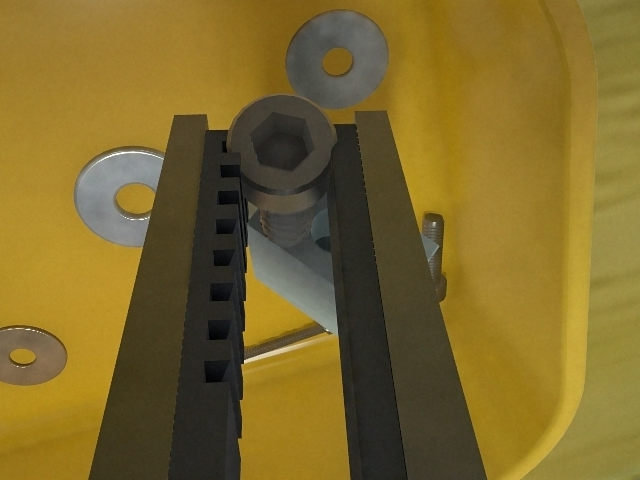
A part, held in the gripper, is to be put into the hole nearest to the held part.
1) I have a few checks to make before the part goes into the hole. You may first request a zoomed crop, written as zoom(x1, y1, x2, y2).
zoom(170, 100, 400, 330)
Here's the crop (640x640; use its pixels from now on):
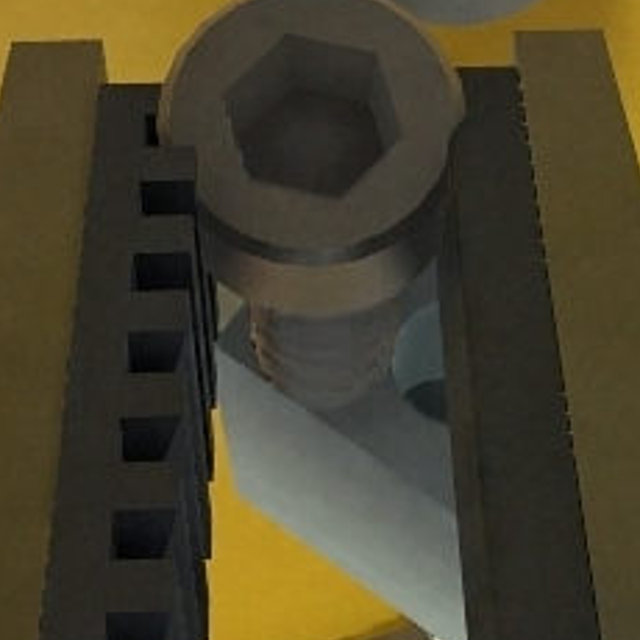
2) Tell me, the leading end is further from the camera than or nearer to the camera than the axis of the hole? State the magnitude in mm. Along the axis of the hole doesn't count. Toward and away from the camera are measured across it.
5.2 mm nearer
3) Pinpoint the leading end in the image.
(324, 342)
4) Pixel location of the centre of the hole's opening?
(458, 360)
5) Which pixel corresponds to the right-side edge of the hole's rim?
(525, 368)
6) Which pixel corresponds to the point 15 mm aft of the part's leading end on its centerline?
(319, 241)
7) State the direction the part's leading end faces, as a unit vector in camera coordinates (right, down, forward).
[-0.03, 0.27, 0.96]
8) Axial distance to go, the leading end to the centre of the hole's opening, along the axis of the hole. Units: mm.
17.0 mm
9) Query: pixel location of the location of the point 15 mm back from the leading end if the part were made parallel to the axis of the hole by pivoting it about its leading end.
(323, 238)
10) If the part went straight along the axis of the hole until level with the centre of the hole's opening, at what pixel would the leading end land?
(325, 428)
